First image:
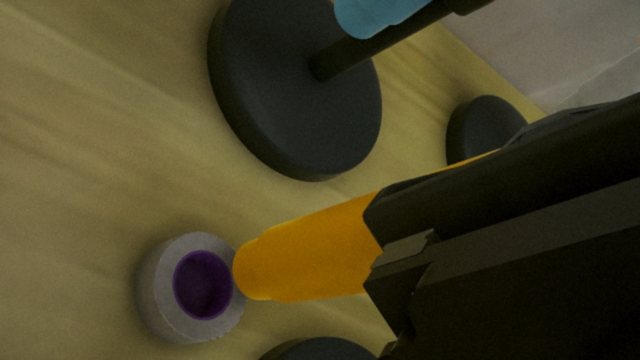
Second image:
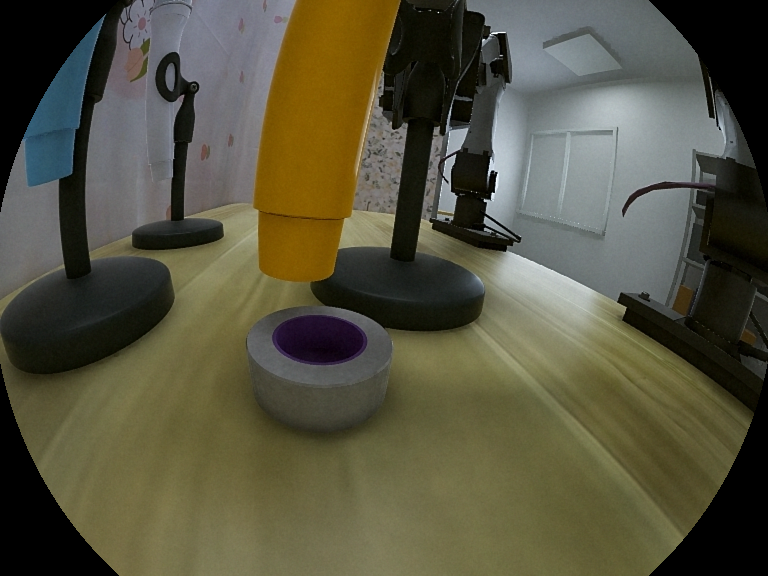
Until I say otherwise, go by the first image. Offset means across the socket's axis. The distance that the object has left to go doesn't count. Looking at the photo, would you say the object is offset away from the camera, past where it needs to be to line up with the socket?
Yes
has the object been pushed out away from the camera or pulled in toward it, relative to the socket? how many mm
pushed out away from the camera, 15 mm
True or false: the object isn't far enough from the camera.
False
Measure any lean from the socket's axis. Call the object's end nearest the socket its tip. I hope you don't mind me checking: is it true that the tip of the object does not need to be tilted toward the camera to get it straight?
No
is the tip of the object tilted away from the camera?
yes
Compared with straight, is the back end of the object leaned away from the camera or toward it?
Toward the camera
